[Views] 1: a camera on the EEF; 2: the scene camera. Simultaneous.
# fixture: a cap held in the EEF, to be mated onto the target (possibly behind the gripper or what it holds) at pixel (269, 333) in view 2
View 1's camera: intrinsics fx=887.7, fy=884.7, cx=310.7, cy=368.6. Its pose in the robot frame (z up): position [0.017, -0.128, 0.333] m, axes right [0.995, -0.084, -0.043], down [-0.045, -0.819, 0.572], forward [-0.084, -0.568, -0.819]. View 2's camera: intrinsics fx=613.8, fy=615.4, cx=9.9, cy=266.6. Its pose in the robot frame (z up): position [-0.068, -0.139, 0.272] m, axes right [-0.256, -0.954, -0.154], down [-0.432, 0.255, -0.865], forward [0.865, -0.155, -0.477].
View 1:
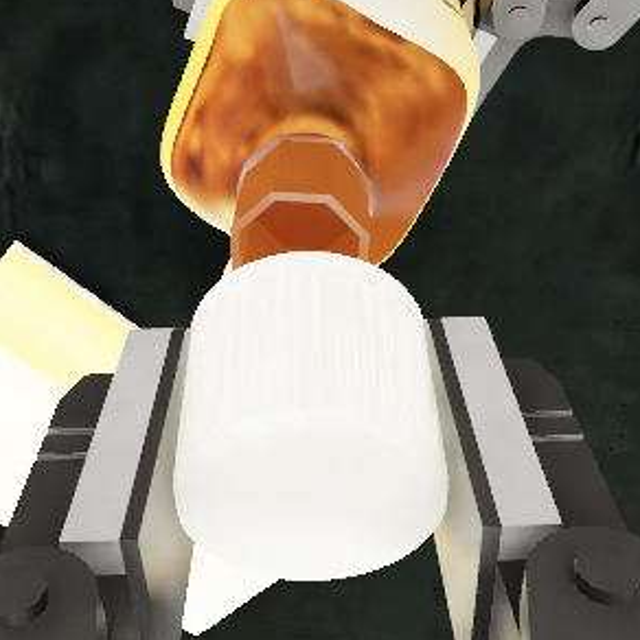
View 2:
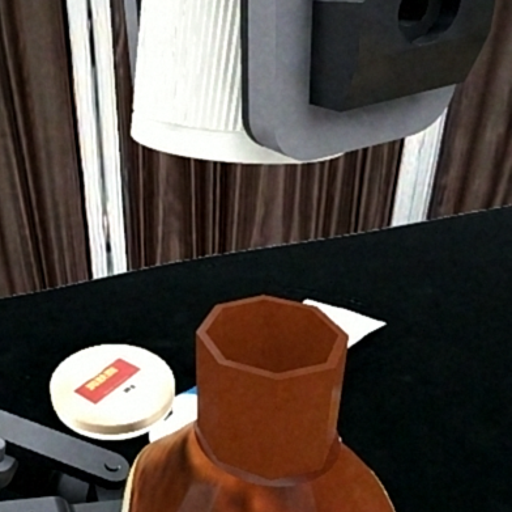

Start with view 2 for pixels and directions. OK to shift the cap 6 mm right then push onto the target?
No. Swing the cap's back end 7° left and 8° to the near side, pivoting on its leading end. Then make that move, and slide it straight on.
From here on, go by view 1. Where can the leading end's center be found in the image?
[307, 344]
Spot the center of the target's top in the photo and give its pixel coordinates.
[299, 257]
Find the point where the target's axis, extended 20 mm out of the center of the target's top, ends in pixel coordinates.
[291, 323]
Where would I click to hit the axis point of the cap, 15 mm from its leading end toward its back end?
[309, 435]
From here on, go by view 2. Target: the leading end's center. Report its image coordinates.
[233, 138]
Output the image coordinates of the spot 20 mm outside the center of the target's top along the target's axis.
[276, 224]
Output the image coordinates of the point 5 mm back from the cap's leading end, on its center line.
[239, 103]
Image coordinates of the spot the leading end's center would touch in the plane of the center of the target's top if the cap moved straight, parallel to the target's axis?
[229, 331]
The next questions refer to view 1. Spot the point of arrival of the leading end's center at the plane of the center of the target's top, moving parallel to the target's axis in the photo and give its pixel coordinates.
[317, 225]
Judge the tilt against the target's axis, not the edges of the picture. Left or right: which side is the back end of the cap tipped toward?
Right
